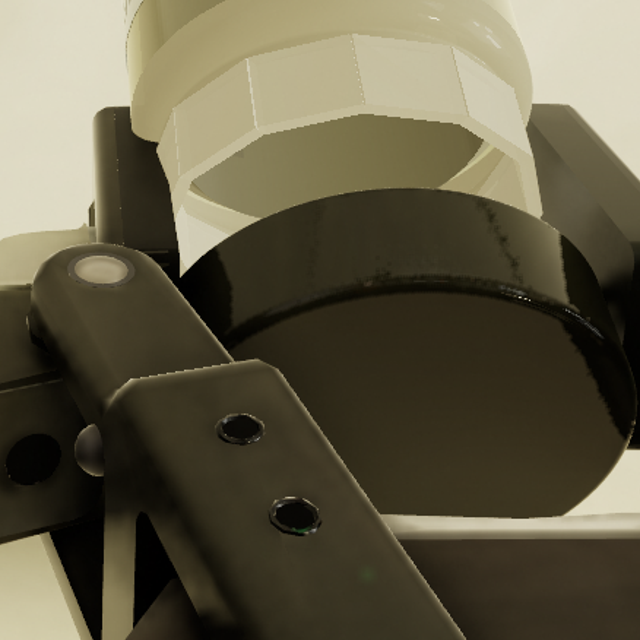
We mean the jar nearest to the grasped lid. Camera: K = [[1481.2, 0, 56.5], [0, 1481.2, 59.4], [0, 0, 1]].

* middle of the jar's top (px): (347, 224)
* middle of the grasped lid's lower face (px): (372, 346)
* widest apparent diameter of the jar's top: 385 px
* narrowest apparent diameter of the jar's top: 210 px
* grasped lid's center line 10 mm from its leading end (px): (390, 430)
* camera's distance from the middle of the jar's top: 15.3 cm
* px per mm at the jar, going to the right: 10.1
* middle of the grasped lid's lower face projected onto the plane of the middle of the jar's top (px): (356, 255)
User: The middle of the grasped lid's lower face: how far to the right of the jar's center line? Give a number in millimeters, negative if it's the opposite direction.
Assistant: 0
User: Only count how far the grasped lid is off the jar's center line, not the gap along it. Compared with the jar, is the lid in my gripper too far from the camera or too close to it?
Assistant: It's too far from the camera.
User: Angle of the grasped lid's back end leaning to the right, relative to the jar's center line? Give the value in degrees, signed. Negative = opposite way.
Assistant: 1
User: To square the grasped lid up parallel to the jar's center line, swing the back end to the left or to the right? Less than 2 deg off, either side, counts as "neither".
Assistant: neither
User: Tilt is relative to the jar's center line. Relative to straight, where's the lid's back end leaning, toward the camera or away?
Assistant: It's leaning toward the camera.
